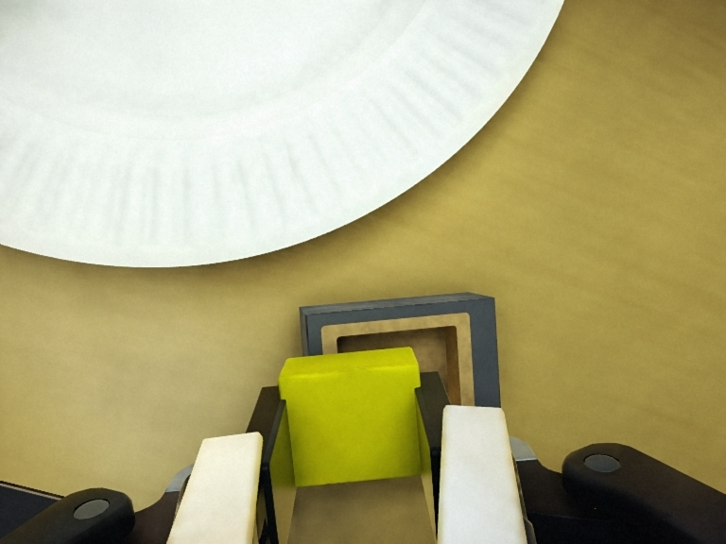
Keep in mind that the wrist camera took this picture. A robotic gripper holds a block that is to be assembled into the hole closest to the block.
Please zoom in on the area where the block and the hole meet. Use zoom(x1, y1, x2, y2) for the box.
zoom(160, 104, 600, 544)
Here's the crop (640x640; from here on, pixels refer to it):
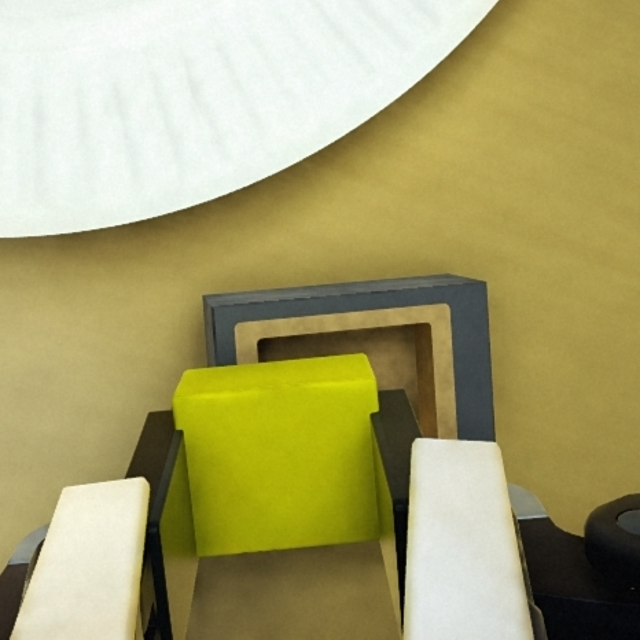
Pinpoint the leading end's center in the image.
(282, 434)
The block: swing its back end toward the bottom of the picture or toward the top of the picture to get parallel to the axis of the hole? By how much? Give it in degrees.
up, 3°
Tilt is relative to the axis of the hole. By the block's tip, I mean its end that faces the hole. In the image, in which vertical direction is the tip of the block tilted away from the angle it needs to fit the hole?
Up
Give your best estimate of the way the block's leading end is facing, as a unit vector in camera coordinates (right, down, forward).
[-0.01, -0.10, 0.99]
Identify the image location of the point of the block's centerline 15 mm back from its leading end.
(281, 464)
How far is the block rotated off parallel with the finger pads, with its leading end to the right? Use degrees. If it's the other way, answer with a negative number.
0
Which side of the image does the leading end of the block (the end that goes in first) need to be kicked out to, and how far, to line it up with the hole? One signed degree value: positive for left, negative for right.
10°
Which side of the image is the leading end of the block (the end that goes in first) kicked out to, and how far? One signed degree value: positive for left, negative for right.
-10°
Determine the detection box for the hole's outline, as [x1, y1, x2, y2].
[256, 321, 439, 487]
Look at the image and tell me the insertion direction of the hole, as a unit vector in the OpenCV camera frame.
[-0.18, -0.04, 0.98]
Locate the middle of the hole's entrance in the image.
(350, 403)
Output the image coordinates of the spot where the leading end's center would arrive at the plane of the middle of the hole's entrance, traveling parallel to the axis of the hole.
(278, 428)
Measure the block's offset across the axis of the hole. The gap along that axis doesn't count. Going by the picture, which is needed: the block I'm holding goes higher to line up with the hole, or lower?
higher
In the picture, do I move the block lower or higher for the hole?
Move it higher in the picture.
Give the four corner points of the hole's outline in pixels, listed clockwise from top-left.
(256, 338), (431, 321), (439, 465), (267, 487)
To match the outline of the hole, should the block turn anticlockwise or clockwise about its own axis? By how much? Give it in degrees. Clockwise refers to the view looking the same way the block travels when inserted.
clockwise, 2°
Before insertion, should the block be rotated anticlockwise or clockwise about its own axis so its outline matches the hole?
clockwise
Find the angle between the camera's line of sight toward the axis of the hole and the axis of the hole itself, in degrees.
19°
